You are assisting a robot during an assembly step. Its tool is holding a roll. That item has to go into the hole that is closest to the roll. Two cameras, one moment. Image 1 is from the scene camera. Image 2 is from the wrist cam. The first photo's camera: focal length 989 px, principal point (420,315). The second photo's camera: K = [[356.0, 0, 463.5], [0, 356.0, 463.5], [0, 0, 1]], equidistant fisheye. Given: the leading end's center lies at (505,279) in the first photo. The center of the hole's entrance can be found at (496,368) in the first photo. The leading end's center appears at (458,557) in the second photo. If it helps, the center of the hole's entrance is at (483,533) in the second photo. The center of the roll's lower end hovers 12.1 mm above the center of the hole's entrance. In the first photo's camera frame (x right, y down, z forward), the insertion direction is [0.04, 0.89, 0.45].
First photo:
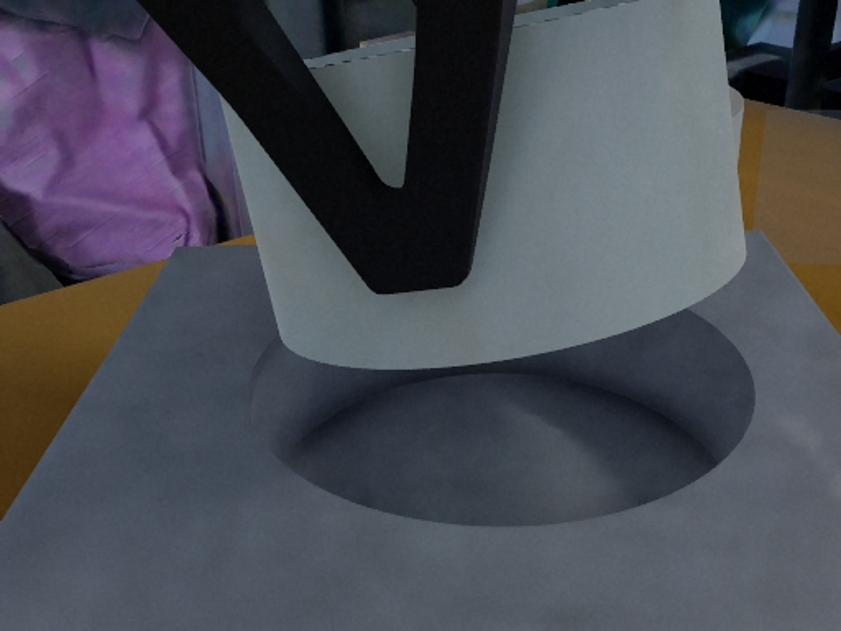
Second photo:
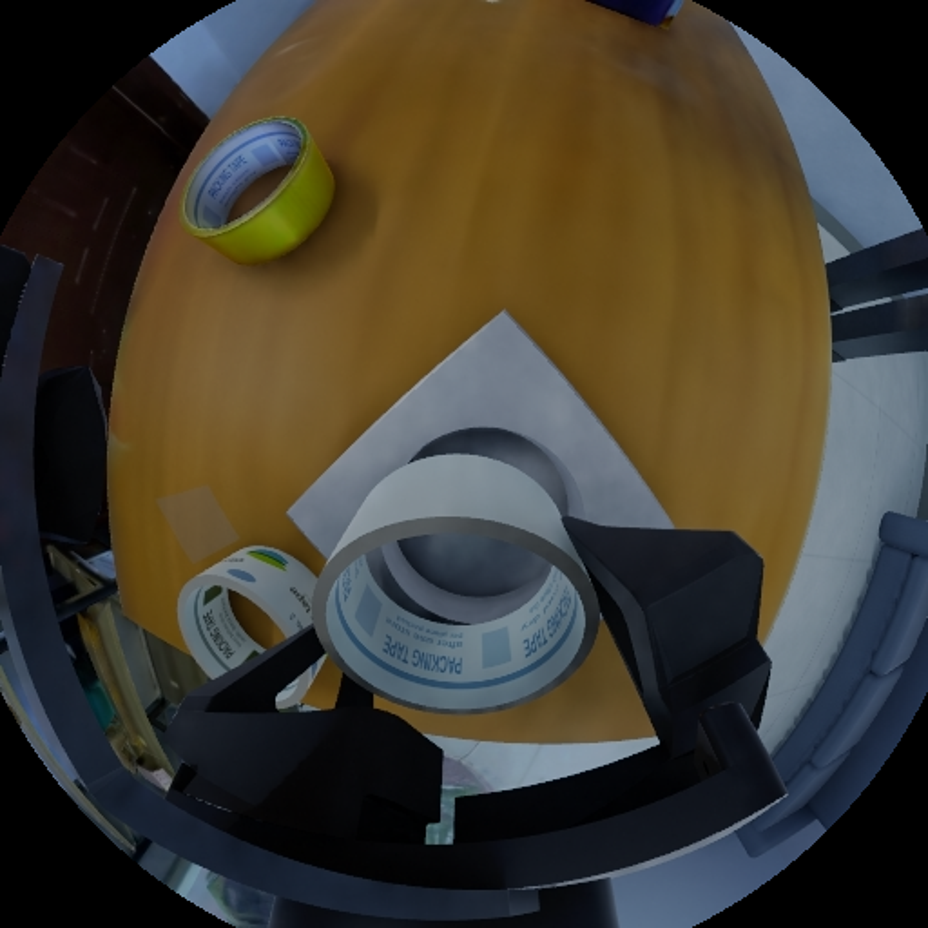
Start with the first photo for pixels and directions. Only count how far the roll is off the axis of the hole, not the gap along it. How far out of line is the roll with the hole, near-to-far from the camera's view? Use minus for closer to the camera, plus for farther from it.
+11.7 mm

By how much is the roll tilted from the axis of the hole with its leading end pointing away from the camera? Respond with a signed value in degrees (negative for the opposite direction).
-9.0

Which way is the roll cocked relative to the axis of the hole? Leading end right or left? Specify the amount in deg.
Right, 9.7 deg

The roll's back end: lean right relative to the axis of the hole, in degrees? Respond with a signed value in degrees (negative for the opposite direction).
-9.7
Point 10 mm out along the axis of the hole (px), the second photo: (484,541)
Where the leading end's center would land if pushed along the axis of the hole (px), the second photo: (459,547)
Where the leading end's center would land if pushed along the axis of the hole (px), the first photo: (505,337)

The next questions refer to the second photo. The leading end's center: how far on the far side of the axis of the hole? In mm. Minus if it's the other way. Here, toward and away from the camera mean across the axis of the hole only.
5.5

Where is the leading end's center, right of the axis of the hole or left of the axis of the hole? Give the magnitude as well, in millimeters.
Left, 10.5 mm

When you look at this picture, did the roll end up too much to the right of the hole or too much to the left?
left

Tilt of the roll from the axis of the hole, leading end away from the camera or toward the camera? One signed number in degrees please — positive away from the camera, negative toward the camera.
-13.1

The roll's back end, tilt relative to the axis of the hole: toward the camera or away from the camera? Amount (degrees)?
Away, 13.1 deg
